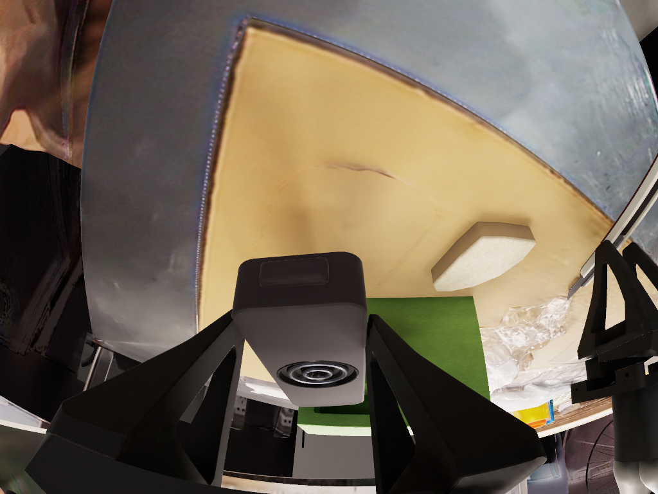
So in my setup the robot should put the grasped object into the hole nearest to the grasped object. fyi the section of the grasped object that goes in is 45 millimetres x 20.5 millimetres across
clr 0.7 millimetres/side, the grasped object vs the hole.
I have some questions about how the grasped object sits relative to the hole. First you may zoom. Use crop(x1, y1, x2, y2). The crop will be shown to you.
crop(200, 210, 420, 430)
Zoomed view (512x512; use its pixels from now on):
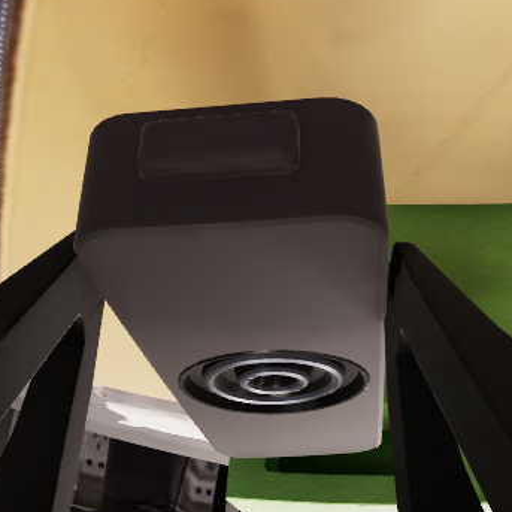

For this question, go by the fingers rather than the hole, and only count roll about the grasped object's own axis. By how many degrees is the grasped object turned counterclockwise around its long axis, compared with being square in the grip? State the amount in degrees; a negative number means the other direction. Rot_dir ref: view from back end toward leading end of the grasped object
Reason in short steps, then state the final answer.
Across its leading end, its midline runs from (233, 426) to (366, 418)
Square in the fingers, that would run from (233, 423) to (366, 421)
So it's rolled about 3° counterclockwise
So: 3

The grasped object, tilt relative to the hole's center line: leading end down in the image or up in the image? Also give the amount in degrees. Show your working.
Leading end at (299, 423)
50 mm back along its center line: (279, 364)
If it were straight, that would be at (282, 368)
The difference has a component of 4.4 px up in the image
At about 4.23 px/mm, that's 4.4 / 4.23 = 1.0 mm
Its back end leans asin(1.0 / 50) = 1° that way, so its leading end points down in the image
So: 1° down

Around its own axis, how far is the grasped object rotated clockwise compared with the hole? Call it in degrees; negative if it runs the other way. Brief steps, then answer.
Across its leading end, its midline runs from (233, 426) to (366, 418)
Matched to the hole, that would run from (233, 420) to (366, 425)
So it's rolled about 6° counterclockwise
So: -6

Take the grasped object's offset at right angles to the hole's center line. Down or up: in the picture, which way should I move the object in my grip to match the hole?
down

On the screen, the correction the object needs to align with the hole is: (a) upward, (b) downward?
(b) downward

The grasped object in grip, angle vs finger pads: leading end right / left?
right

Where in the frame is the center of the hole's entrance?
(348, 438)

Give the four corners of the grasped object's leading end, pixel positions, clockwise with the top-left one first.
(233, 393), (364, 386), (369, 452), (233, 459)

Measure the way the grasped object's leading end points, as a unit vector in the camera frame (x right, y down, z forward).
[0.09, 0.66, 0.74]

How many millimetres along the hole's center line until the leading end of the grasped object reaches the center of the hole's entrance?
Unclear from nearly end-on: probably 0 to 20 mm. A look from the side would settle it.

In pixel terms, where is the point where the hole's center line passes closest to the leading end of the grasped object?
(347, 435)

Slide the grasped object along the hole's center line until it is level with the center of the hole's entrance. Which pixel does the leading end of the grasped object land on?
(300, 426)

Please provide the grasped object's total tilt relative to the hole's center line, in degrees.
1
